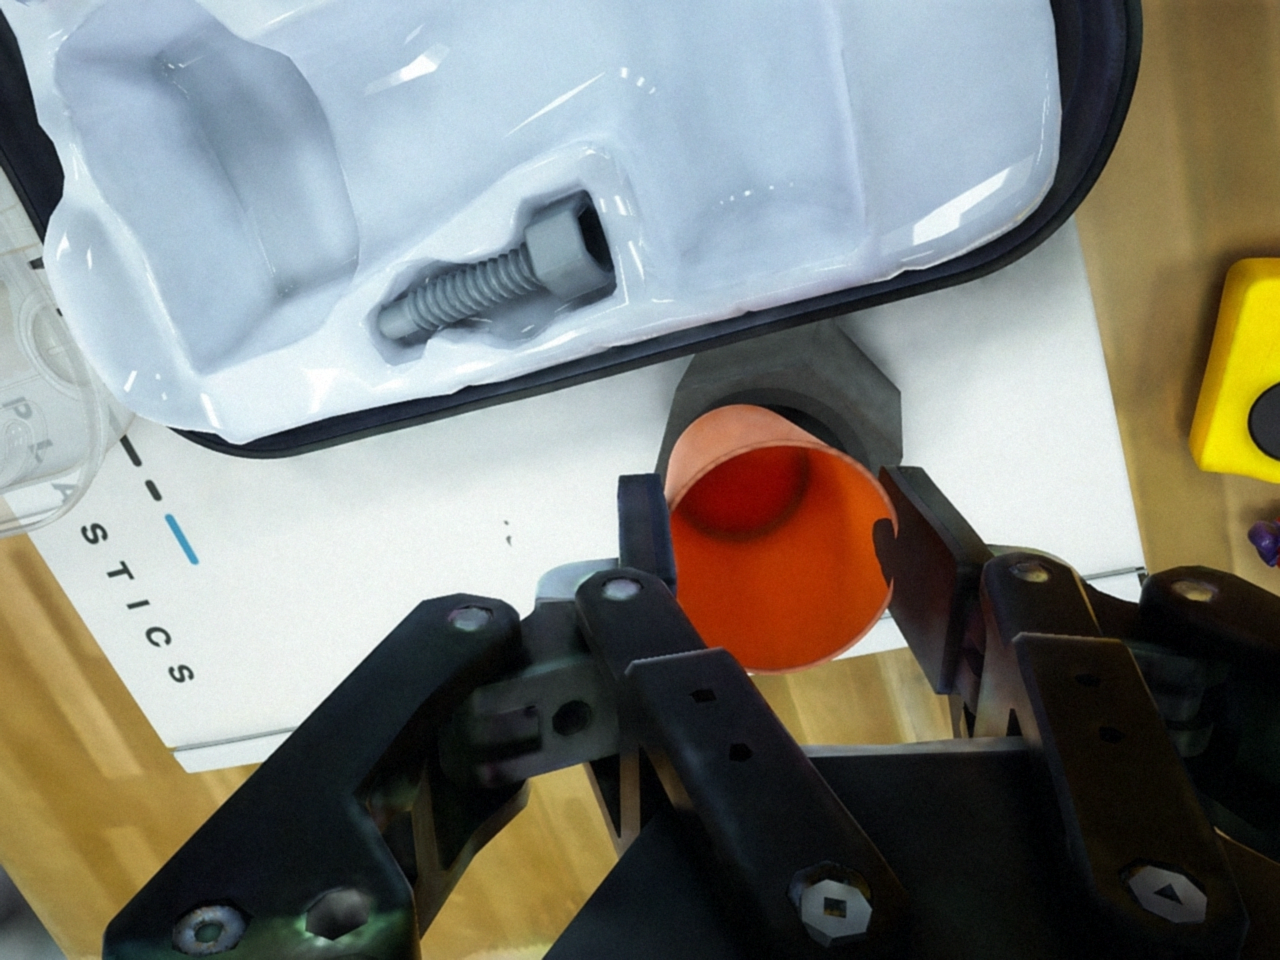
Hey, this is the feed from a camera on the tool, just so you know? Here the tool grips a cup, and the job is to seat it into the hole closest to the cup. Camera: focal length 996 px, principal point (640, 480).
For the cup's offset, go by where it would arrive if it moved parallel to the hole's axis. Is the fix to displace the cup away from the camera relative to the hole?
Yes
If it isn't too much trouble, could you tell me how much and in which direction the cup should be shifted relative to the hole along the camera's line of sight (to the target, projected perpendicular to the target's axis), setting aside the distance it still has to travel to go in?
4 mm away from the camera
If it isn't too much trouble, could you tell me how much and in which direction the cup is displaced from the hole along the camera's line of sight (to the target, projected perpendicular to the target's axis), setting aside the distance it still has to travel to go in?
4 mm toward the camera
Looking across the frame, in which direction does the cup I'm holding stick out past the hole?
To the left.
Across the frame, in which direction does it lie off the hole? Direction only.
left
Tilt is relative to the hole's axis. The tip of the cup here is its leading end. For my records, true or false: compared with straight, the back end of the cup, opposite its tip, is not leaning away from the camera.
True
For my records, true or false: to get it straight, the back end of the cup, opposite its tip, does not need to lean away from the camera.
False
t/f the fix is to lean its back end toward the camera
false
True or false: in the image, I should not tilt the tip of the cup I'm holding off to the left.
True
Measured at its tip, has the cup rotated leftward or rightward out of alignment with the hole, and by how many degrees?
Leftward, 13°
